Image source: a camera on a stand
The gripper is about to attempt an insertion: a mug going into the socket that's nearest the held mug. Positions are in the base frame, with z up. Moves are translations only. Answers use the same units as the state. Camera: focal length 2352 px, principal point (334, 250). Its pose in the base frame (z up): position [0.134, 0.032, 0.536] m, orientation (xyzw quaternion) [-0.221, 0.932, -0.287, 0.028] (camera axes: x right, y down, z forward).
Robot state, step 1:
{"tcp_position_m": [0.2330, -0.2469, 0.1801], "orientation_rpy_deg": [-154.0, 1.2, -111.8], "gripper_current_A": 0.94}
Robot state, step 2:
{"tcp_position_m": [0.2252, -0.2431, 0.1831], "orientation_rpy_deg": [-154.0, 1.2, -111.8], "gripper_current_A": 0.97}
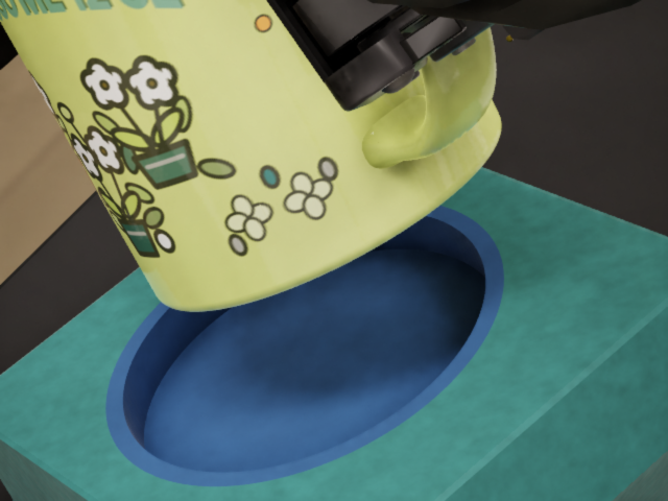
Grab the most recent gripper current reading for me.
0.97 A
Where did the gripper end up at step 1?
[0.2330, -0.2469, 0.1801]
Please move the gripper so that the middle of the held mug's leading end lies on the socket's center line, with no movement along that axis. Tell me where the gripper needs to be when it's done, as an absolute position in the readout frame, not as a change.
[0.2350, -0.2286, 0.1790]
